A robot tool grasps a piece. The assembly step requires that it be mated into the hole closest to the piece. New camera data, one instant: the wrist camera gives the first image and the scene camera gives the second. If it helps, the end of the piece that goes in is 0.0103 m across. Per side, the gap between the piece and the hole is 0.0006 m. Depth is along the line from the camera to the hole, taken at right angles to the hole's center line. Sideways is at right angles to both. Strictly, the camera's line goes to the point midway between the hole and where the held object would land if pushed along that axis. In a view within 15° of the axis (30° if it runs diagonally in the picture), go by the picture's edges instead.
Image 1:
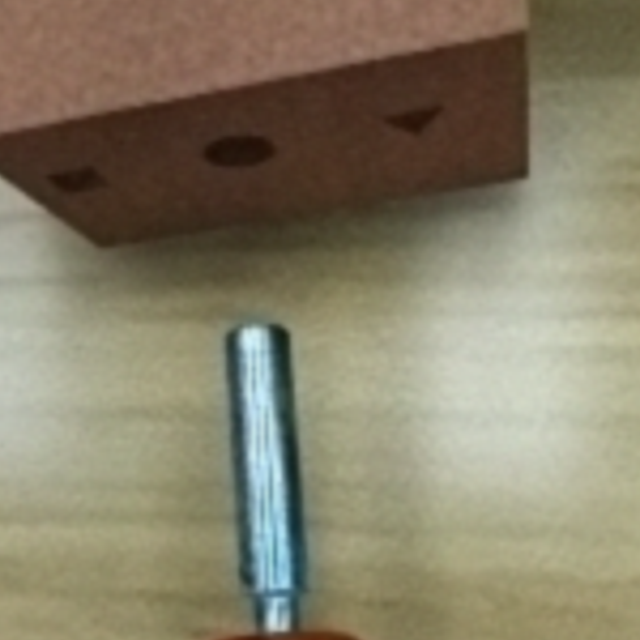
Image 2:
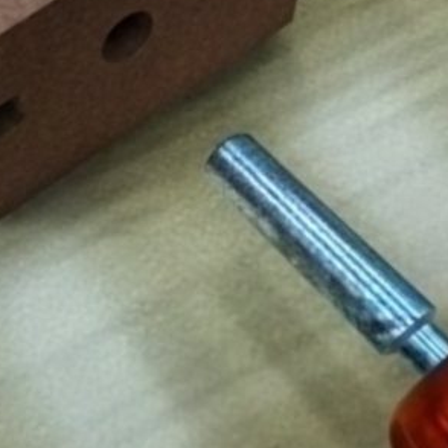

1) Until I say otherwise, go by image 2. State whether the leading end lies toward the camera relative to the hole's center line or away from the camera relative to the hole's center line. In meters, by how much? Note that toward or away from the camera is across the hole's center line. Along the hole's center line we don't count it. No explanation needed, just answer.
Away, 0.003 m
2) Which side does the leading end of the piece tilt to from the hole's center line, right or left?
Left
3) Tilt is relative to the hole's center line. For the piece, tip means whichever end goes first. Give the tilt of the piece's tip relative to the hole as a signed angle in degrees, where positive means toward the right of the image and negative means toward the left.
-2.6°
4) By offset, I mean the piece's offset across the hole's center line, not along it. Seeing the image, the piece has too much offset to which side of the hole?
The left
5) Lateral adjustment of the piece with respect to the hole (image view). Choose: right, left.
Right
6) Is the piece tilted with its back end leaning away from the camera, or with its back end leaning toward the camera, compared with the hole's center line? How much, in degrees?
Toward, 4.3 degrees
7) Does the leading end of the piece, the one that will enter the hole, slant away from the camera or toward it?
away
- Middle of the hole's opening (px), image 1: x=239, y=152
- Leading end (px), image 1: x=256, y=334
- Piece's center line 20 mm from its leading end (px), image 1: x=266, y=459
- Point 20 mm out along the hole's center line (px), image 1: x=249, y=276
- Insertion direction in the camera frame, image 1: [-0.08, -0.99, 0.11]
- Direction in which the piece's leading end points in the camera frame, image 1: [-0.08, -0.98, 0.19]
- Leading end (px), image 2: x=226, y=155
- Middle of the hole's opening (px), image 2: x=127, y=37
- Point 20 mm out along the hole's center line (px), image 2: x=197, y=111
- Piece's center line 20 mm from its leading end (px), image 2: x=310, y=236
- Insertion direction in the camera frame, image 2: [-0.57, -0.72, 0.39]
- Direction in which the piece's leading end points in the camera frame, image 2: [-0.57, -0.68, 0.47]
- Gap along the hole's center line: 0.028 m
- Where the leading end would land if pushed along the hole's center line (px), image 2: x=126, y=49
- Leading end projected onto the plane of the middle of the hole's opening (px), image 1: x=242, y=160
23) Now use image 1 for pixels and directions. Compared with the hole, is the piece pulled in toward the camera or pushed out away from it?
Pushed out
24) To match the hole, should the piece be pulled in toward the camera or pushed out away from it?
Pulled in
